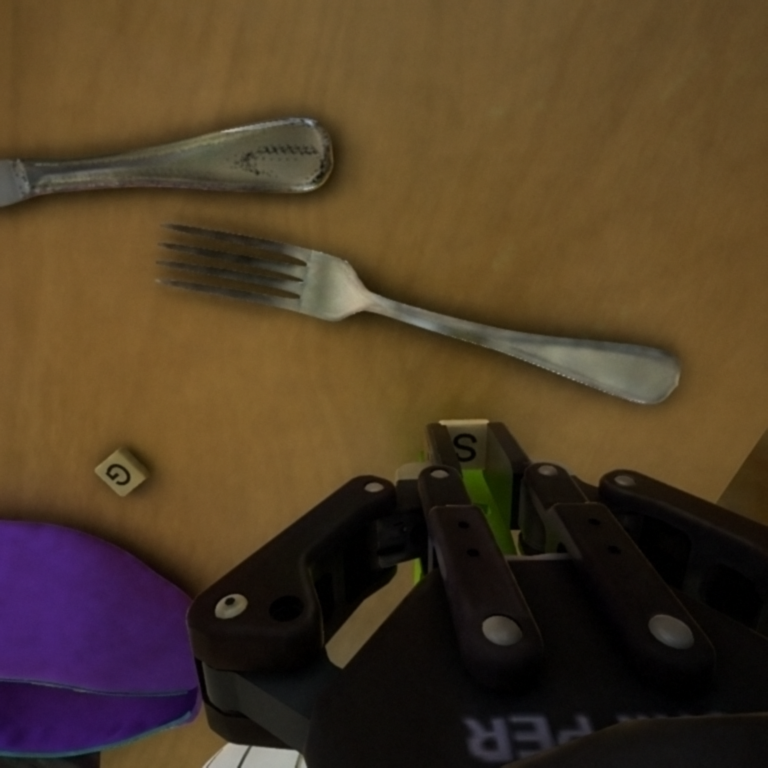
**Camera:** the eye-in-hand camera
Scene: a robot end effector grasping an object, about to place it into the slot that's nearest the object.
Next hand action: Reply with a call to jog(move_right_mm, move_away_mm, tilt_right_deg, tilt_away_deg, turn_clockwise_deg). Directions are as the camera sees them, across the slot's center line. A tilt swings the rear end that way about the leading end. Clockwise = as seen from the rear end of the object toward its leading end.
jog(2.0, -6.1, 5, 0, 6)

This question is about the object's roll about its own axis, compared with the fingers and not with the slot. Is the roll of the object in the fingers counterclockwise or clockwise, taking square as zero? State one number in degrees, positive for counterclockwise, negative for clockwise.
+0.9
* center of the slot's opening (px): (462, 506)
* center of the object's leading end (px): (462, 468)
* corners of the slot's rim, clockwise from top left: (434, 498), (489, 504), (491, 514), (434, 508)
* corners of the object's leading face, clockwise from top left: (436, 465), (485, 464), (489, 470), (438, 471)
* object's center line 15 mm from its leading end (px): (464, 431)
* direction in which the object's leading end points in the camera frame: [0.01, 0.95, 0.31]
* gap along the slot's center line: 12.5 mm
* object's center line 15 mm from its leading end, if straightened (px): (467, 431)
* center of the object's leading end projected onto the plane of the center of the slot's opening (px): (458, 497)
